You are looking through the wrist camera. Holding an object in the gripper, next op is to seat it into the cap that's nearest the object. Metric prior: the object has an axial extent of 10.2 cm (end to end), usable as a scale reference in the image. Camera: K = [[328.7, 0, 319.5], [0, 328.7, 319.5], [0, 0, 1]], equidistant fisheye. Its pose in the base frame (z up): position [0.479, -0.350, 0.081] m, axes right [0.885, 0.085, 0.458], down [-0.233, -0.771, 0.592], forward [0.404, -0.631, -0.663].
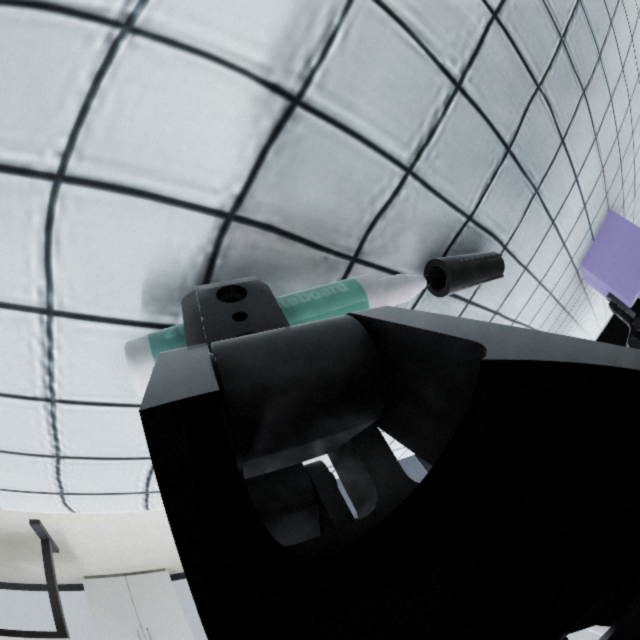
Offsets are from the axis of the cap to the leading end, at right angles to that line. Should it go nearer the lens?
No
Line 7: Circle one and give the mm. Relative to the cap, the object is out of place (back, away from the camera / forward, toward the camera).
Forward, toward the camera, 4.0 mm
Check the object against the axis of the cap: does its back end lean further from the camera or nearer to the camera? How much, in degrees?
3° nearer
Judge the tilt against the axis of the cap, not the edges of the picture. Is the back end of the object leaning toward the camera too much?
Yes
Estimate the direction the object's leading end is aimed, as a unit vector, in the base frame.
[1.00, 0.00, -0.06]
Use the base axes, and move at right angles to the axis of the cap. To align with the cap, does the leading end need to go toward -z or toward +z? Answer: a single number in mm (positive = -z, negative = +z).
3.0
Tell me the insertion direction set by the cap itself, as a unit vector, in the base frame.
[1.00, 0.00, 0.00]
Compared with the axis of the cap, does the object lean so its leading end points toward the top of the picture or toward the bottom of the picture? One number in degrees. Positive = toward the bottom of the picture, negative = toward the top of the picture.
-2
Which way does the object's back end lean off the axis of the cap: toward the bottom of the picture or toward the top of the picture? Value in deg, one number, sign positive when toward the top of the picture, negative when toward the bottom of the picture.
-2
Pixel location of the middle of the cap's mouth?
(436, 278)
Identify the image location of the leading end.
(427, 280)
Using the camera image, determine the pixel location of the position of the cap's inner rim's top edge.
(433, 265)
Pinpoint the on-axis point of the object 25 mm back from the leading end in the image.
(377, 295)
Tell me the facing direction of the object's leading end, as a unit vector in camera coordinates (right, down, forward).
[0.85, -0.27, 0.45]
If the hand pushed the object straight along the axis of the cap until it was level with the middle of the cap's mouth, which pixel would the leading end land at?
(443, 276)
